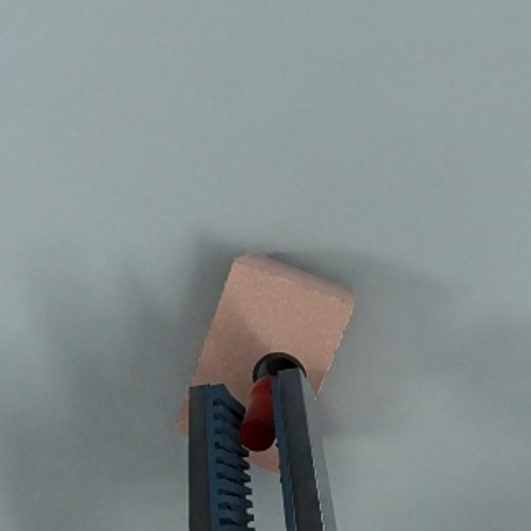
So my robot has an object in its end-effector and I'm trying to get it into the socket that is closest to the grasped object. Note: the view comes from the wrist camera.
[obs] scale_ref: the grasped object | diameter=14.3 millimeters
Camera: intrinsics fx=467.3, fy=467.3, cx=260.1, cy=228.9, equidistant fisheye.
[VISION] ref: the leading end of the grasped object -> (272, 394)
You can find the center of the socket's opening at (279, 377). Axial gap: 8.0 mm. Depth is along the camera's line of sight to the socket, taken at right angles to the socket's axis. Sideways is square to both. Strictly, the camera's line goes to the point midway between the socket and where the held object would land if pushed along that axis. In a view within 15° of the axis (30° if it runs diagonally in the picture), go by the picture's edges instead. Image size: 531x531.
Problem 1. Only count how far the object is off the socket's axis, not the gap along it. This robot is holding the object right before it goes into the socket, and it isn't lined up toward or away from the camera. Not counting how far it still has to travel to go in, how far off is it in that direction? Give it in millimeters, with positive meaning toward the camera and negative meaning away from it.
-3.6 mm
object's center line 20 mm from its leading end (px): (263, 418)
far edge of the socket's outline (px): (271, 396)
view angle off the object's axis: 23.4°
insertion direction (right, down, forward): [0.18, -0.02, 0.98]
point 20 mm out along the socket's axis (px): (270, 398)
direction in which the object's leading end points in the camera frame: [0.16, -0.03, 0.99]
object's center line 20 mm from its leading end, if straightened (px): (261, 417)
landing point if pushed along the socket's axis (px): (275, 386)
